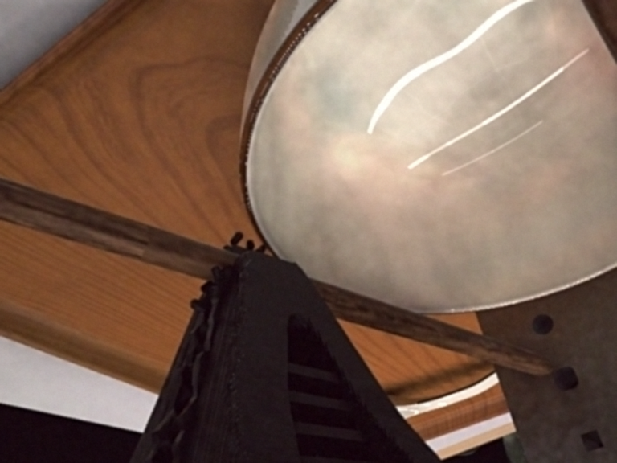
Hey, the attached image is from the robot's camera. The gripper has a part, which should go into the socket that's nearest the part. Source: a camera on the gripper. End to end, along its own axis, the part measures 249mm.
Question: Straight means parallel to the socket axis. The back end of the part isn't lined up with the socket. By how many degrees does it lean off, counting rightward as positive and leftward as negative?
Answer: -2°
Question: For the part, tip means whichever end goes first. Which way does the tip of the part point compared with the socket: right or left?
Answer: Right
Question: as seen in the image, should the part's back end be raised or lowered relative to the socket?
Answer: it should be raised.
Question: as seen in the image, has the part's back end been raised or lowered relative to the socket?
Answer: it's been lowered.
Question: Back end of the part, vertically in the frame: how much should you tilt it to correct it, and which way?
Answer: 7°, up
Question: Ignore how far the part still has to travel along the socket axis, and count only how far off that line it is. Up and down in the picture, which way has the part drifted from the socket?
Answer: Up
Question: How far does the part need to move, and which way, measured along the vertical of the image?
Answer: 3.2 mm toward the bottom
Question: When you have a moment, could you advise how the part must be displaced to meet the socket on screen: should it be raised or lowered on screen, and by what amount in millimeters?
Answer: Lowered, 3.2 mm
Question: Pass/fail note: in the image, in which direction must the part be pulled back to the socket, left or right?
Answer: Right
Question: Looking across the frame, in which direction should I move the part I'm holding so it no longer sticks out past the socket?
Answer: To the right.
